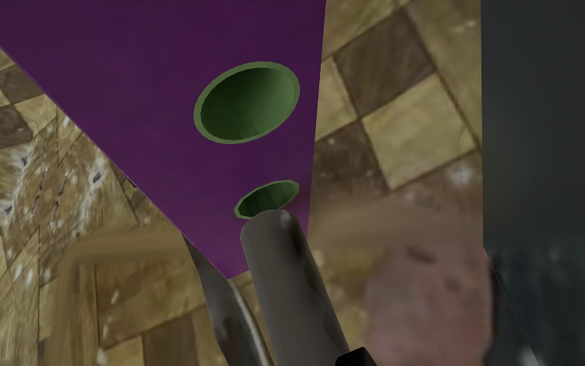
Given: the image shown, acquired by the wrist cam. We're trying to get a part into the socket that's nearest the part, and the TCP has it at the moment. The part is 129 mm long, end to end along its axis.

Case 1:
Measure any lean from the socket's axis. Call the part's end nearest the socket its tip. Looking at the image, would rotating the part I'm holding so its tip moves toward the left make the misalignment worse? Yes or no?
No

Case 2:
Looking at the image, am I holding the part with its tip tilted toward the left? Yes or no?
No
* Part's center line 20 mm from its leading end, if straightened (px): [288, 270]
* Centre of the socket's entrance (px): [267, 200]
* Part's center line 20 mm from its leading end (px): [284, 272]

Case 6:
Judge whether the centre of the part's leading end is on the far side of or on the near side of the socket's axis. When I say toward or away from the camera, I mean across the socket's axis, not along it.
Far side
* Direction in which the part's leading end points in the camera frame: [-0.34, -0.83, 0.43]
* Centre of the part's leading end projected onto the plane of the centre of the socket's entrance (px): [260, 206]
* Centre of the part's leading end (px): [264, 214]
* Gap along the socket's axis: 3.2 mm
